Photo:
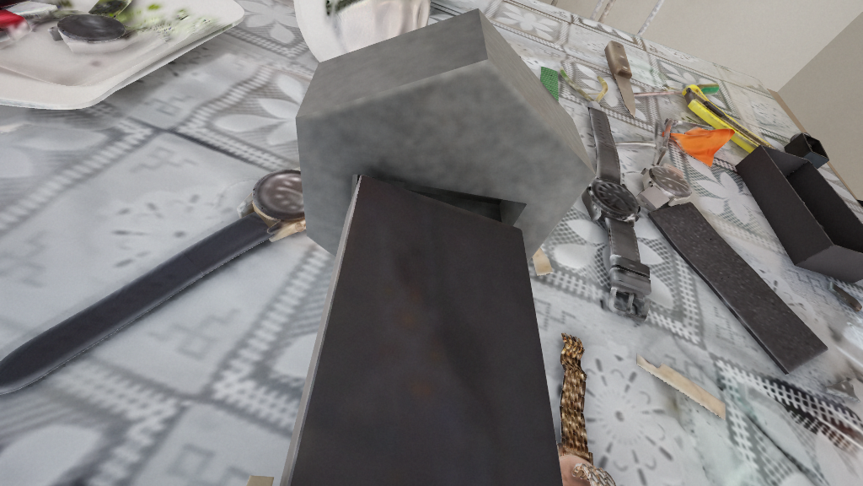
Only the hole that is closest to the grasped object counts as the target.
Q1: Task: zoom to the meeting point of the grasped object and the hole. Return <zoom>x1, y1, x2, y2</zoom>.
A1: <zoom>180, 16, 650, 486</zoom>
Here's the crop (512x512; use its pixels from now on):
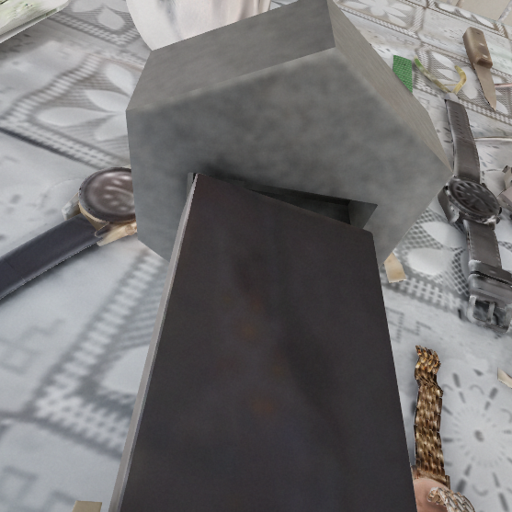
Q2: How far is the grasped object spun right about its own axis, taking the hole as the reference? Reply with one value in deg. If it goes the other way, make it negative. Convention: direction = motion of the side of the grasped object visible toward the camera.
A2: +11
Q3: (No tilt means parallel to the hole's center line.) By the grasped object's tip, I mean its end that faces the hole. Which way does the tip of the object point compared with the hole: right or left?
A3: Right
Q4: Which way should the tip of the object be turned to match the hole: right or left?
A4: Left
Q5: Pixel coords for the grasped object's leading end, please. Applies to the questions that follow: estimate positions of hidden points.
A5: (278, 222)
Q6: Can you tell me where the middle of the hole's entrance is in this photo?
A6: (279, 211)
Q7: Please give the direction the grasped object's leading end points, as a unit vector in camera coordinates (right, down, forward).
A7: [0.05, -0.80, 0.60]
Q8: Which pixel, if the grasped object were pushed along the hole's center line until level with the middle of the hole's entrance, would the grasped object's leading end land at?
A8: (278, 211)
